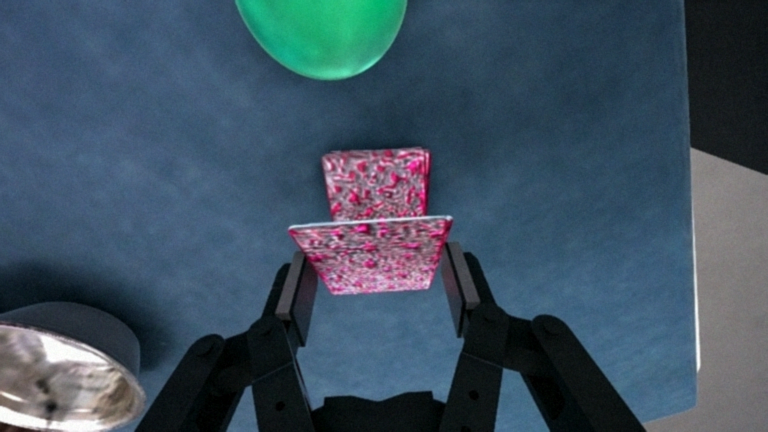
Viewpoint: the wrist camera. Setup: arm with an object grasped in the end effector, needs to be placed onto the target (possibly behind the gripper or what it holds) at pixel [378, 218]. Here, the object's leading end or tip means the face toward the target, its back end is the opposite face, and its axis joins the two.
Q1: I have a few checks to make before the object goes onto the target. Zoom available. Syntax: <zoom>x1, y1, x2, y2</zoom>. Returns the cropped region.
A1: <zoom>200, 40, 570, 410</zoom>
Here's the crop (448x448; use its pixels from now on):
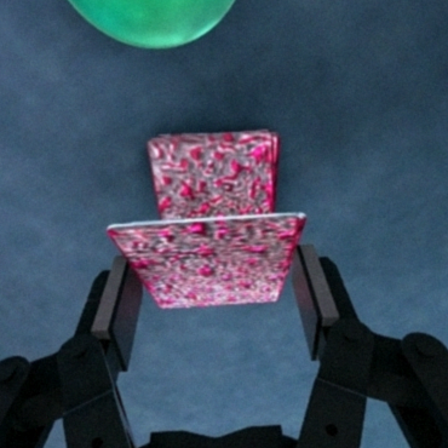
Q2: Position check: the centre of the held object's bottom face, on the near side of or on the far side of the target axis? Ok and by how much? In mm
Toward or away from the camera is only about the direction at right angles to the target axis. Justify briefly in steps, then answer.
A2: Leading end at (219, 267), target at (216, 216)
Gap along the axis ≈ 42.6 mm
Pushed straight on, it lands at (216, 214)
Its miss has a component of 1.5 px to the near side
Scale that way ≈ 1.62 px/mm
Offset = 1.5 / 1.62 = 0.9 mm
So: near side, 0.9 mm
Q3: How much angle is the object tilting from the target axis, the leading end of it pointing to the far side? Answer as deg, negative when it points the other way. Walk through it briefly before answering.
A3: If it were straight, the object would be seen about 40° from end-on
It's seen about 68° from end-on
Its back end leans 68 - 40 = 28° to the far side, so its leading end points to the near side
So: -28
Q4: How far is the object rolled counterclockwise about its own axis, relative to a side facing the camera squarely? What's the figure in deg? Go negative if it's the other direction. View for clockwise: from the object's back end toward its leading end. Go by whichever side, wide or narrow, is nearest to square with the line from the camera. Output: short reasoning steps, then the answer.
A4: Across its leading end, its midline runs from (148, 271) to (290, 263)
Square to the camera, that would run from (148, 271) to (290, 264)
So it's rolled about 1° counterclockwise
So: 1
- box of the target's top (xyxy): [144, 129, 274, 284]
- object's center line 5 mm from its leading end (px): (219, 279)
